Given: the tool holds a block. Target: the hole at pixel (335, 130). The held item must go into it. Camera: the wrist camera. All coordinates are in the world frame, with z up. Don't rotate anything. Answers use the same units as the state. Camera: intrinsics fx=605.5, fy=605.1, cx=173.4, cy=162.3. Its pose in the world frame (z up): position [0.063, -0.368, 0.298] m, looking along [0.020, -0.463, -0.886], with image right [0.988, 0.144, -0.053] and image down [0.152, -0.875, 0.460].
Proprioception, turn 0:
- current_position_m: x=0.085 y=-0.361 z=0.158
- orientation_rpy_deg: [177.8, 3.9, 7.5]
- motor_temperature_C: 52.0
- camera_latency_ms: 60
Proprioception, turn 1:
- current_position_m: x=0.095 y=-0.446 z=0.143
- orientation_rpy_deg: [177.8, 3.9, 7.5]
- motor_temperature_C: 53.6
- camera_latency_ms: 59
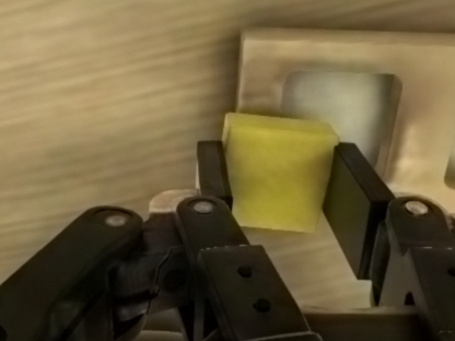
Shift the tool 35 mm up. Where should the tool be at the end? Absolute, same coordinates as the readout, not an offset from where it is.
x=0.095 y=-0.446 z=0.178

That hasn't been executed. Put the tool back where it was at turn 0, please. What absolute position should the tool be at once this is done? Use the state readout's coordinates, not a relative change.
x=0.085 y=-0.361 z=0.158

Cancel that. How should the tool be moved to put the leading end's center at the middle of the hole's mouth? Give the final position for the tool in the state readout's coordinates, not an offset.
x=0.113 y=-0.435 z=0.136
